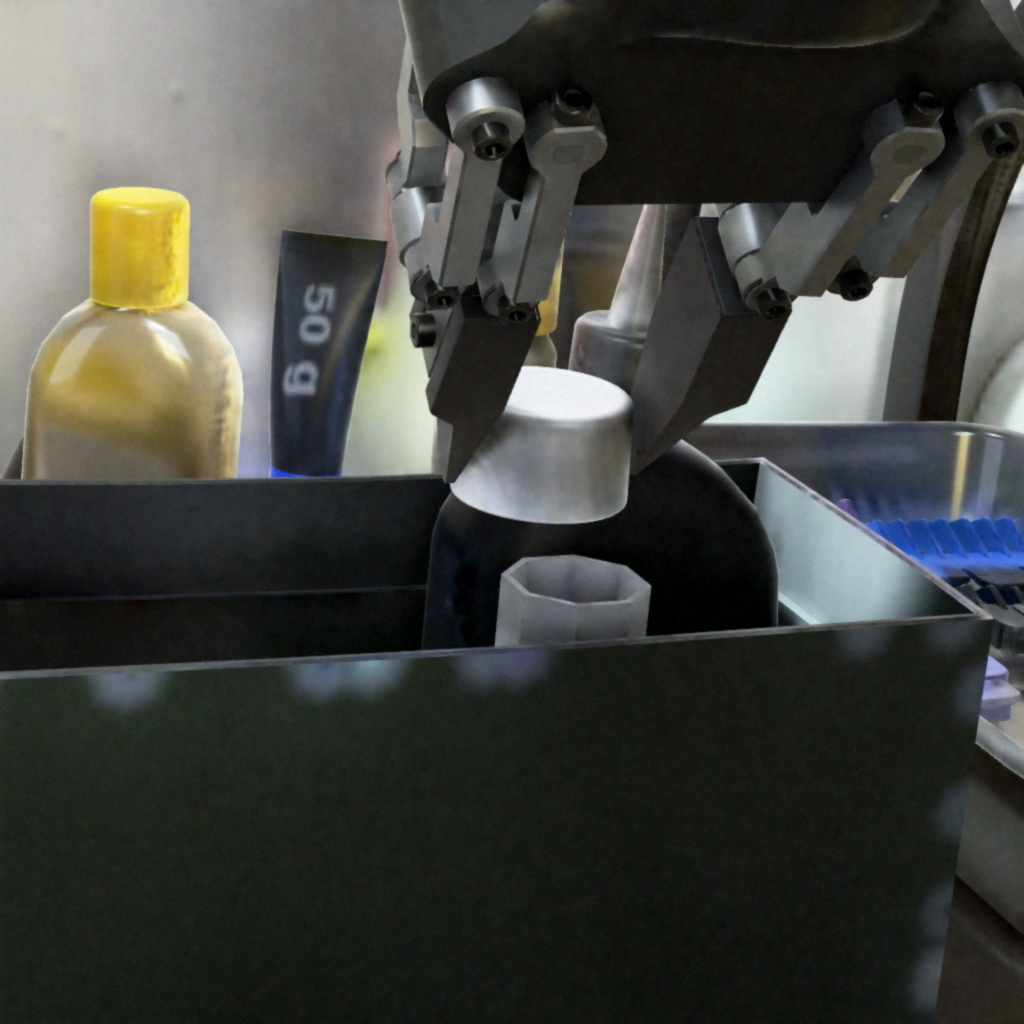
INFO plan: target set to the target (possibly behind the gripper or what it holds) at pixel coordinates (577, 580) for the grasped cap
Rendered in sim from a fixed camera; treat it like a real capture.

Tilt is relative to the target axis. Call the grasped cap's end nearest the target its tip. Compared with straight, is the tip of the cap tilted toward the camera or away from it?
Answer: The tip is tilted 2° away from the camera.

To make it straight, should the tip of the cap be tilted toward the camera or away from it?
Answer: The tip should be tilted 2° toward the camera.

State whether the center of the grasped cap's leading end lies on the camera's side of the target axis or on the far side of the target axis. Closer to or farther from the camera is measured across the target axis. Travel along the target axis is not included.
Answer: Camera's side

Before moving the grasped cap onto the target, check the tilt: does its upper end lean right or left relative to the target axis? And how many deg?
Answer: 0°

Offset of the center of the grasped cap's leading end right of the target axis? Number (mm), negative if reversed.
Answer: -8.5

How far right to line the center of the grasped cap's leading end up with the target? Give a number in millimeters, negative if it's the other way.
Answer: 8.5
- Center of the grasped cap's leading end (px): [538, 493]
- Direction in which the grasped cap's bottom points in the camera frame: [-0.08, 0.93, 0.35]
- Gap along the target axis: 17.1 mm
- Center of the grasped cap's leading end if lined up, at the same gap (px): [586, 491]
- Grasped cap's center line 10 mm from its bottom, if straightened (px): [543, 439]
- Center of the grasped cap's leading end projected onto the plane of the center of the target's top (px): [530, 582]
